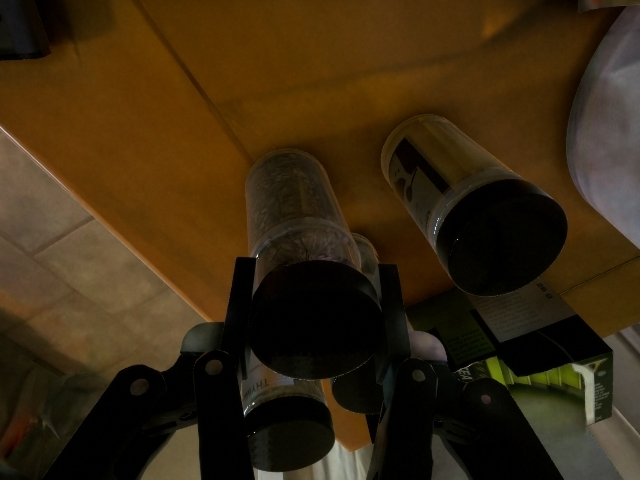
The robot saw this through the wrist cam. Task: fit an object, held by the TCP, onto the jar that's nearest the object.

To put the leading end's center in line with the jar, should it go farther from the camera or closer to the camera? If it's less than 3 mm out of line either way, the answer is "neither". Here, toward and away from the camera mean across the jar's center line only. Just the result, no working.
neither

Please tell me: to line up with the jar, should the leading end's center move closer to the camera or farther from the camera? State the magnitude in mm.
2 mm closer

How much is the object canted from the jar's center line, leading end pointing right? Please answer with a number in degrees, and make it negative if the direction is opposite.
5

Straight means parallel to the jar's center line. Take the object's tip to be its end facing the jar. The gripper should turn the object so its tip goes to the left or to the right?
So the tip goes to the left.
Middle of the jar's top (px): (306, 274)
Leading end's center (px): (314, 311)
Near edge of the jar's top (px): (296, 227)
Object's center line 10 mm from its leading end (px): (316, 332)
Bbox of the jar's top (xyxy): [249, 226, 361, 315]
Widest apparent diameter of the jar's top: 114 px
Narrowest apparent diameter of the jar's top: 88 px
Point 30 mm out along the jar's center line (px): (319, 331)
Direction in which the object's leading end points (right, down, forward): [-0.08, -0.55, 0.83]
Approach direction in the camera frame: [-0.17, -0.56, 0.81]
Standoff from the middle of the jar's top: 18 mm
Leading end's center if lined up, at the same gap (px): (314, 306)
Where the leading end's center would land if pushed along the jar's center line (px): (307, 278)
